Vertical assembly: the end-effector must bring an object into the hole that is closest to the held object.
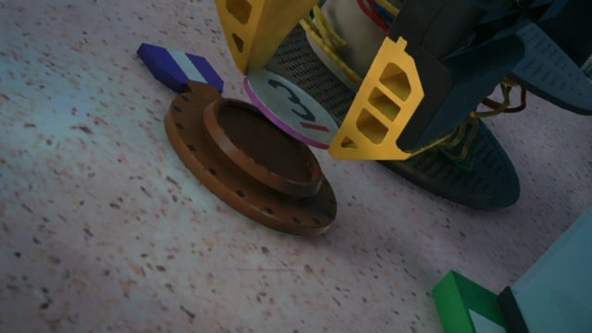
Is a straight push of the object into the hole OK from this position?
No. Shift the object 2.3 mm closer to the camera. Then push it straight in.
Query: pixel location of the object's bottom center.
[289, 112]
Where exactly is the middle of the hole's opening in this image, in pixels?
[268, 140]
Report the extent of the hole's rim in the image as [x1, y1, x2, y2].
[217, 101, 317, 181]
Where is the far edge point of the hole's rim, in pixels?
[281, 123]
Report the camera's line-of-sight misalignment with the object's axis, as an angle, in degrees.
71°
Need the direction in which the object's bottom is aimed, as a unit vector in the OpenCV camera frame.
[-0.57, 0.73, 0.36]
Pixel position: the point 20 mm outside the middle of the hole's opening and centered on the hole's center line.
[300, 98]
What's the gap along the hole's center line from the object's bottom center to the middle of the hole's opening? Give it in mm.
12.5 mm
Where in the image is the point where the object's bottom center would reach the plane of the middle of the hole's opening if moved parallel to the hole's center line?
[270, 138]
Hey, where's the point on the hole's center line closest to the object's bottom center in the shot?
[288, 114]
